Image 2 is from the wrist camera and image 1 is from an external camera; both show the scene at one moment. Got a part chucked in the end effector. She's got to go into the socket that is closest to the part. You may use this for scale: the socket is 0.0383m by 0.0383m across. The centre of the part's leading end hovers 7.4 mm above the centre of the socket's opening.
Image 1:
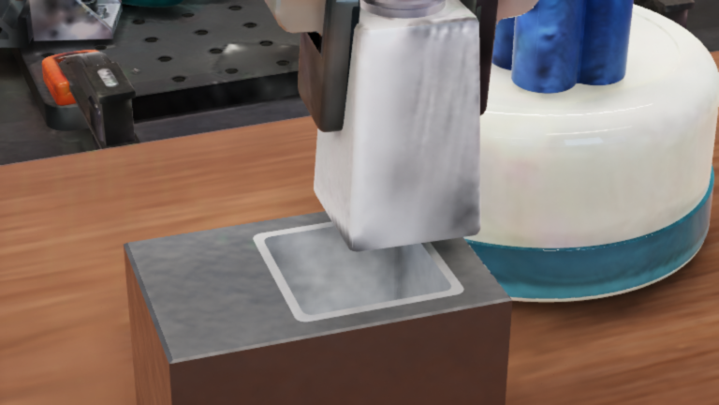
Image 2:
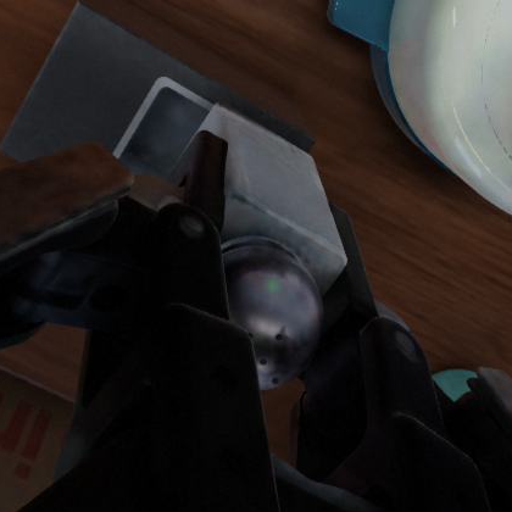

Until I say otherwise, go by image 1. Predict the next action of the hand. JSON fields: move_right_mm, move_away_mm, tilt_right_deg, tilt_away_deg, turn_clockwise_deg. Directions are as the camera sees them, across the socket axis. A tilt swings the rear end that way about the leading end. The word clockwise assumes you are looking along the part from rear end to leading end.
{"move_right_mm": -9.9, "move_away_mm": -12.2, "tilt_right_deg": 0, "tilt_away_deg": -2, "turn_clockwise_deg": -1}
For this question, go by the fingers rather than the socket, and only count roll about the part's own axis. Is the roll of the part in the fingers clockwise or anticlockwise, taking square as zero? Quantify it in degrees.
1° clockwise
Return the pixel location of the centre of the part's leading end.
x=395, y=213
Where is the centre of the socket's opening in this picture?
x=355, y=262
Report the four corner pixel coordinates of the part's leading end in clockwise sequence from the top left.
x=311, y=192, x=435, y=176, x=482, y=236, x=350, y=255
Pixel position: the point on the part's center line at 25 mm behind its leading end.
x=397, y=125
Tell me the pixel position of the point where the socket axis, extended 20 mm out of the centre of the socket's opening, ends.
x=356, y=193
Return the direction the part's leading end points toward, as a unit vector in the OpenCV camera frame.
[-0.02, 0.88, 0.47]
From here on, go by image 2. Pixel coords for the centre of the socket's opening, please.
x=185, y=164
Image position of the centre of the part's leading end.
x=235, y=173
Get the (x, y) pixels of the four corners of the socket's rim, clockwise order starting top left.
x=163, y=83, x=268, y=145, x=206, y=239, x=103, y=182
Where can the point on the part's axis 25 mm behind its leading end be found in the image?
x=240, y=211
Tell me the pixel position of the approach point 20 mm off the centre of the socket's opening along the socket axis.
x=181, y=191
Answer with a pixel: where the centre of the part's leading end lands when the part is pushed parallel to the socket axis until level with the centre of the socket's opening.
x=234, y=164
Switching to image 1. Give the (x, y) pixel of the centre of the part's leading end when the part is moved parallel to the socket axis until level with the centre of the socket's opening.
x=394, y=238
